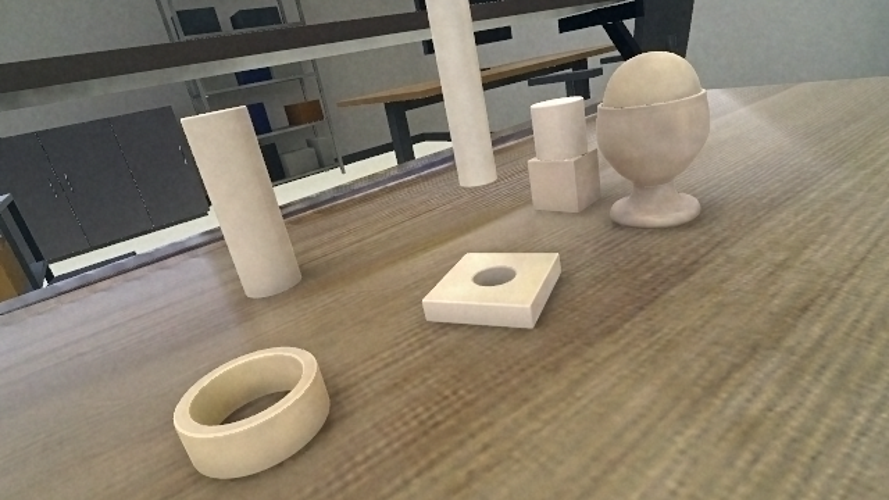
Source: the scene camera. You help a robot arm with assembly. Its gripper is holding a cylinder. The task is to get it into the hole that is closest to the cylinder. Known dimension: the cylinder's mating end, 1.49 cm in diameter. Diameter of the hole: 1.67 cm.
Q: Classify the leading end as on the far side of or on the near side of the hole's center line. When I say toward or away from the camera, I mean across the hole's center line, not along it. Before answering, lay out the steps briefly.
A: Leading end at [478, 181], hole at [494, 275]
Gap along the axis ≈ 35.9 mm
Pushed straight in, it lands at [492, 264]
Its miss has a component of 11.3 px to the far side
Scale that way ≈ 1.0 px/mm
Offset = 11.3 / 1.0 = 11.3 mm
=> far side

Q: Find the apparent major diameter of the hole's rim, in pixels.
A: 43

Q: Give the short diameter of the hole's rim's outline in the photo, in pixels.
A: 18

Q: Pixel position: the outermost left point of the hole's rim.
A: [472, 279]

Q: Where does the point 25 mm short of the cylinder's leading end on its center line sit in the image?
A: [467, 117]

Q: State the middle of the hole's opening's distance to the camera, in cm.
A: 19.5 cm

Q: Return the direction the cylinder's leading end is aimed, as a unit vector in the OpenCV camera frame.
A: [0.20, 0.92, 0.34]
